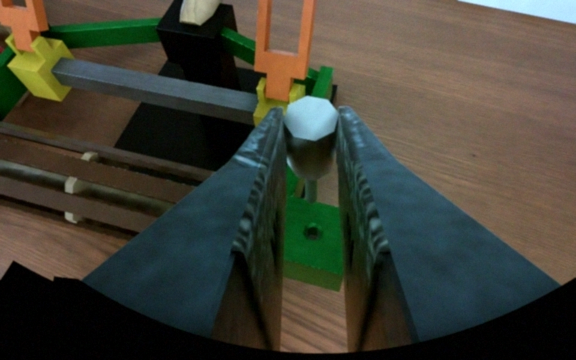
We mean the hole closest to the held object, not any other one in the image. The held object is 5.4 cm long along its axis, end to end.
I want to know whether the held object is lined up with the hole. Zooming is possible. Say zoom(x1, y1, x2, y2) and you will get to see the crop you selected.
zoom(250, 160, 360, 270)
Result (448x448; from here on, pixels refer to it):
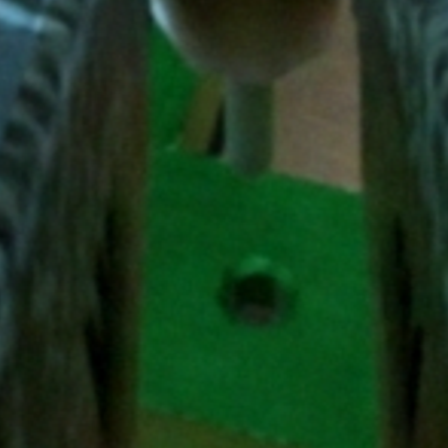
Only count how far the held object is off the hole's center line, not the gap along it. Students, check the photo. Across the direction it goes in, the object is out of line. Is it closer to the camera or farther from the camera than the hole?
Farther
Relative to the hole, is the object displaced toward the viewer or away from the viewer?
Away from the viewer
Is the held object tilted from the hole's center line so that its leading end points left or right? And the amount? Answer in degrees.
right, 0.7°
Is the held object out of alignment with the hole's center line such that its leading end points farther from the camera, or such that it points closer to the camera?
farther
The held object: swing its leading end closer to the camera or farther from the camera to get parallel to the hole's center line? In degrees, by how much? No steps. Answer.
closer, 1.7°
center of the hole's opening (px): x=257, y=295
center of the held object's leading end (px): x=251, y=173
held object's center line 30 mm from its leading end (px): x=250, y=14
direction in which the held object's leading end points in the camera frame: [0.06, 0.47, 0.88]
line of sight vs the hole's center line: 21.8°
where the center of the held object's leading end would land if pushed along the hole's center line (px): x=250, y=230
